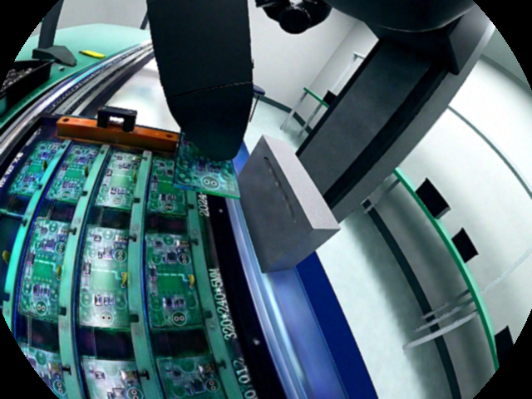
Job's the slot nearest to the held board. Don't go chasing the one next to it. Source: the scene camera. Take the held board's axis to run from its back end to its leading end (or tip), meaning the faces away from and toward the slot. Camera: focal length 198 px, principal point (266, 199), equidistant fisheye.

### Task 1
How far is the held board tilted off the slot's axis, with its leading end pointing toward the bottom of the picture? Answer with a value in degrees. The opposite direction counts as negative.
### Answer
3

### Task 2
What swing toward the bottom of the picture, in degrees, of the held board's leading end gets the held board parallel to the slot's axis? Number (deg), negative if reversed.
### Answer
-3

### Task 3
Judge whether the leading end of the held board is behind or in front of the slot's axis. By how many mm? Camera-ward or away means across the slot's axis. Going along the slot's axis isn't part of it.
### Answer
In front, 9.1 mm

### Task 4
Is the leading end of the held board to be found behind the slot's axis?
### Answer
No

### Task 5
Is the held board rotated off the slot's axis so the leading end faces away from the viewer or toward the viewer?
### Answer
Toward
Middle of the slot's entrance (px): (278, 184)
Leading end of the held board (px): (231, 155)
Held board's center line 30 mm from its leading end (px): (181, 142)
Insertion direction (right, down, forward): [0.82, 0.11, 0.56]
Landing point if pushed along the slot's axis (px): (289, 170)
